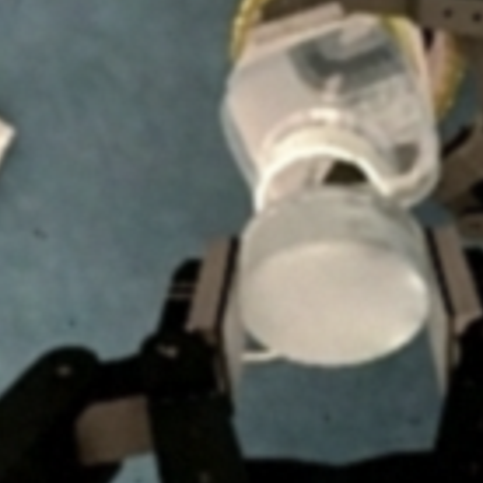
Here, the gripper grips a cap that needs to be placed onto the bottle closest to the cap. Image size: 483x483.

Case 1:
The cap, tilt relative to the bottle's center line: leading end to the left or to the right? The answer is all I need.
left
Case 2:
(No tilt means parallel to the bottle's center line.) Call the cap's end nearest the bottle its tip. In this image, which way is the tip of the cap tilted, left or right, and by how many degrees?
Left, 7 degrees
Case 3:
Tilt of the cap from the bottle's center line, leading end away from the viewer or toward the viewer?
toward
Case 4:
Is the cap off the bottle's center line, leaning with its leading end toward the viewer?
yes
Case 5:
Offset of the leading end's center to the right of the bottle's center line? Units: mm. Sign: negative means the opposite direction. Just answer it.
3.7
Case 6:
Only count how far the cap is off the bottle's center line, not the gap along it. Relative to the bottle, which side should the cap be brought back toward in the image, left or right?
Left
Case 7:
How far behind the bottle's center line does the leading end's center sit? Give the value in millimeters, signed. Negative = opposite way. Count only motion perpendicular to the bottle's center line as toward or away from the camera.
-6.4
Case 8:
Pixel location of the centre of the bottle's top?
(322, 208)
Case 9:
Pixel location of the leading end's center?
(332, 250)
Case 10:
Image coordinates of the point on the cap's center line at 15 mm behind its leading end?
(335, 300)
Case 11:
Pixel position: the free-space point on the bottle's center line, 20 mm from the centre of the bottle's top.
(316, 247)
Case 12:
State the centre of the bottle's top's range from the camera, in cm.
22.8 cm
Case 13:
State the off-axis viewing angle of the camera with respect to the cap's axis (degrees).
46 deg
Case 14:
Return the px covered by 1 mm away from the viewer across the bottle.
3.3
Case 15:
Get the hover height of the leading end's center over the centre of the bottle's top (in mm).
30.9 mm
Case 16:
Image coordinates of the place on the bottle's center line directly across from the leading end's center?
(313, 272)
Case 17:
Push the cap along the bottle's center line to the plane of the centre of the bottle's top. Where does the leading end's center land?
(339, 188)
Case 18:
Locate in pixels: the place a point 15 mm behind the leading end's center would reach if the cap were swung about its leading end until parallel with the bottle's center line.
(328, 287)
